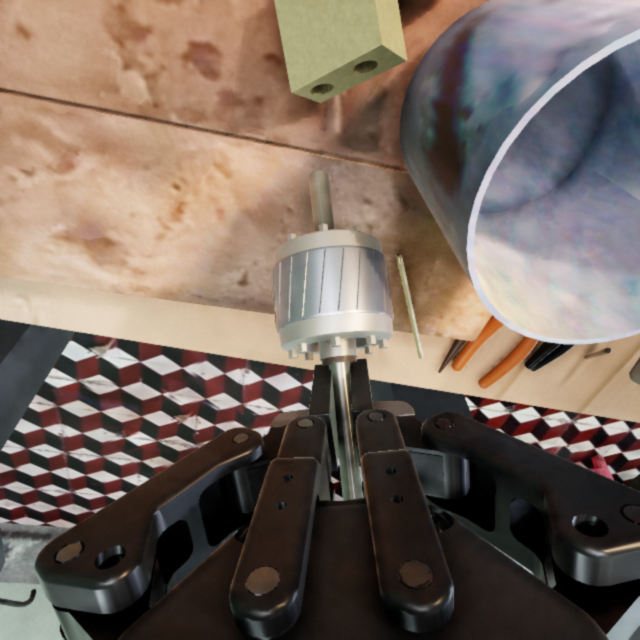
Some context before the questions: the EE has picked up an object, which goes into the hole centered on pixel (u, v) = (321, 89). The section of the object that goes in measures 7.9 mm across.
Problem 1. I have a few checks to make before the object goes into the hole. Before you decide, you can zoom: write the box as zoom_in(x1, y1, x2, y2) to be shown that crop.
zoom_in(180, 50, 380, 250)
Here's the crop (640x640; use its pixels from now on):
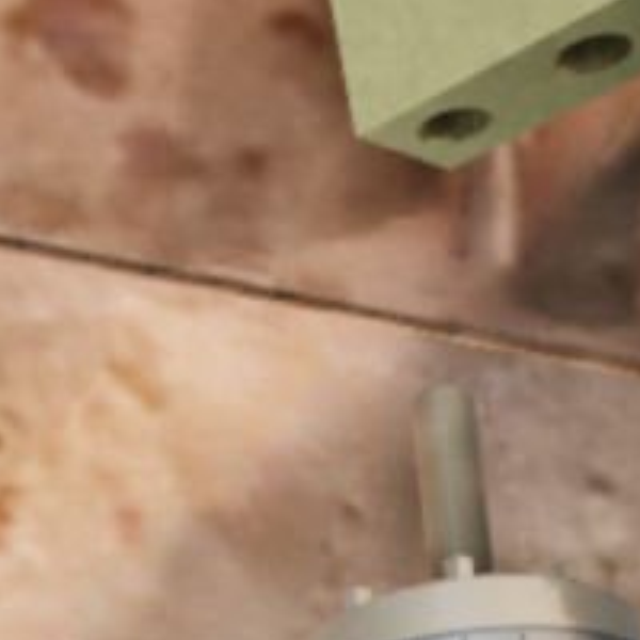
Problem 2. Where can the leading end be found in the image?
(442, 397)
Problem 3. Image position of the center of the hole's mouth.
(454, 126)
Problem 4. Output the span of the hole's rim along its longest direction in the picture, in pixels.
78 px
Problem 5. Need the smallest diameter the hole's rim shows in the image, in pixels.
32 px
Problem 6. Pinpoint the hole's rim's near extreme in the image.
(452, 109)
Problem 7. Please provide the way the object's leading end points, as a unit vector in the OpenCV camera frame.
[-0.10, -0.97, 0.21]
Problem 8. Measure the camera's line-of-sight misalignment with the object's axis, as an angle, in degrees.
60°
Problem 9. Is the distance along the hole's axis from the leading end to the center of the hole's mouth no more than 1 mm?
no
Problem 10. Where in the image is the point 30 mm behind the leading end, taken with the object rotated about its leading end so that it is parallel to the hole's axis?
(484, 630)
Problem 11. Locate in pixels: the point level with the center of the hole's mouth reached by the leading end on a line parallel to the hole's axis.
(401, 170)
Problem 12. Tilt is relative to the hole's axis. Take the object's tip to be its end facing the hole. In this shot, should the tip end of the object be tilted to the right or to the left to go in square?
It should be tilted to the left.
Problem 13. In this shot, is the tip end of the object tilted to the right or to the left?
It's tilted to the right.
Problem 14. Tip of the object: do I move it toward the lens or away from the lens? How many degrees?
Toward the lens, 17°
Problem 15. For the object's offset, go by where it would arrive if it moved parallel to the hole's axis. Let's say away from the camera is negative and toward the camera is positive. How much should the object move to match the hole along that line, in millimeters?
+9.8 mm
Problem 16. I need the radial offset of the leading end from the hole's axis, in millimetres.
12.2 mm
